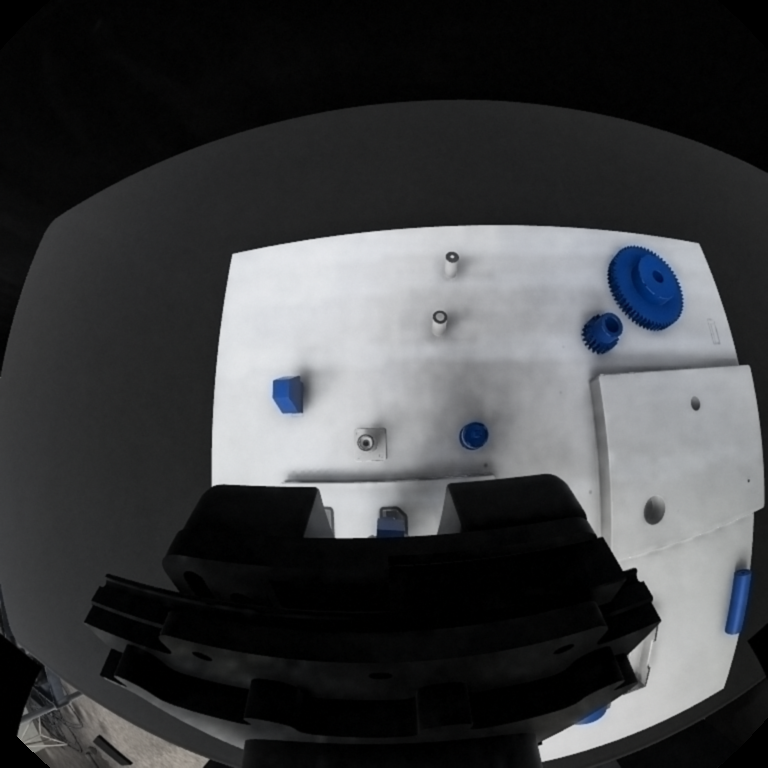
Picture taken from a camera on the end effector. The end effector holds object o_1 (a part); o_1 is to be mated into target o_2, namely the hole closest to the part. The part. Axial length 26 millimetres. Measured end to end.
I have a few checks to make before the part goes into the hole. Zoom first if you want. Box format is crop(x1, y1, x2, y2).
crop(340, 490, 440, 590)
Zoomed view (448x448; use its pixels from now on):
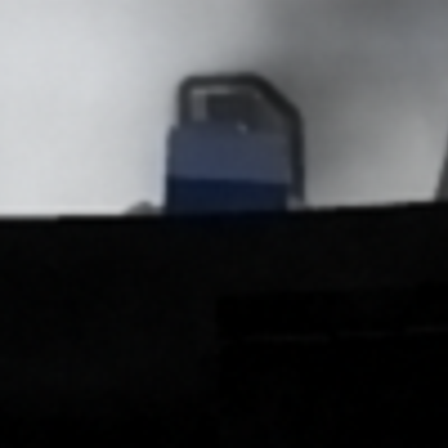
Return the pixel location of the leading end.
[218, 187]
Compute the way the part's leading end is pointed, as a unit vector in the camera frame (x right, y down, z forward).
[0.00, 0.07, 1.00]
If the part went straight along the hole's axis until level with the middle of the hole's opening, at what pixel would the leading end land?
[220, 184]
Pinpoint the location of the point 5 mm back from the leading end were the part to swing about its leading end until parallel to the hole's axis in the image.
[213, 196]
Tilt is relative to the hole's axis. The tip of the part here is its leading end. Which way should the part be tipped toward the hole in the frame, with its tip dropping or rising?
dropping
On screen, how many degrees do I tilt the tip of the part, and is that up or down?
10°, down
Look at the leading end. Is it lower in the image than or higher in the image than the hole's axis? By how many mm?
Lower, 1.5 mm
